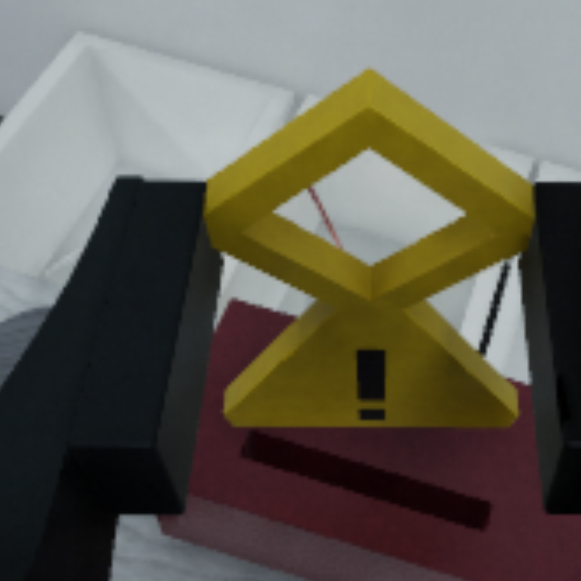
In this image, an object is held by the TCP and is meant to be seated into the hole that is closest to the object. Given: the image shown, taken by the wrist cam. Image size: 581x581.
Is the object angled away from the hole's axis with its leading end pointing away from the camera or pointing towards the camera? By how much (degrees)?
Away, 3°
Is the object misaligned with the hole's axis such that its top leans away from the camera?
No
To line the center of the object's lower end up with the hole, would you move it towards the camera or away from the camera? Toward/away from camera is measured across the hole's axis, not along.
Towards
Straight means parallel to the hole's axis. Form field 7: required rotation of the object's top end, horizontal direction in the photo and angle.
Right, 3°
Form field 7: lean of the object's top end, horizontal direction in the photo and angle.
Left, 3°
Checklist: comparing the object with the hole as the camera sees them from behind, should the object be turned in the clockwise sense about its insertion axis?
Yes
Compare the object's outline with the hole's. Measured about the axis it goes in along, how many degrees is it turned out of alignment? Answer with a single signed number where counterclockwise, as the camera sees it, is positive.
+16 degrees
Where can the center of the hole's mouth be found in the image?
(365, 479)
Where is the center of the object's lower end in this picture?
(372, 413)
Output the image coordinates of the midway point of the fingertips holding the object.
(370, 222)
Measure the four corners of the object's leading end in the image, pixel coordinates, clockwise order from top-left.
(233, 397), (509, 399), (511, 428), (230, 427)
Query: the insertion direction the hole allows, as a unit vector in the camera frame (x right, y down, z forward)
[-0.09, 0.58, 0.81]
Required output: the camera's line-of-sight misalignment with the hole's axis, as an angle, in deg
22°
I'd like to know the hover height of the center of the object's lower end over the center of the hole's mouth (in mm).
30.4 mm
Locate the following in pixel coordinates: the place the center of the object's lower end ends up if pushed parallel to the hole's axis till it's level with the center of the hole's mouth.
(364, 469)
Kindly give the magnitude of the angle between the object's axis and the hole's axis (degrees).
4°
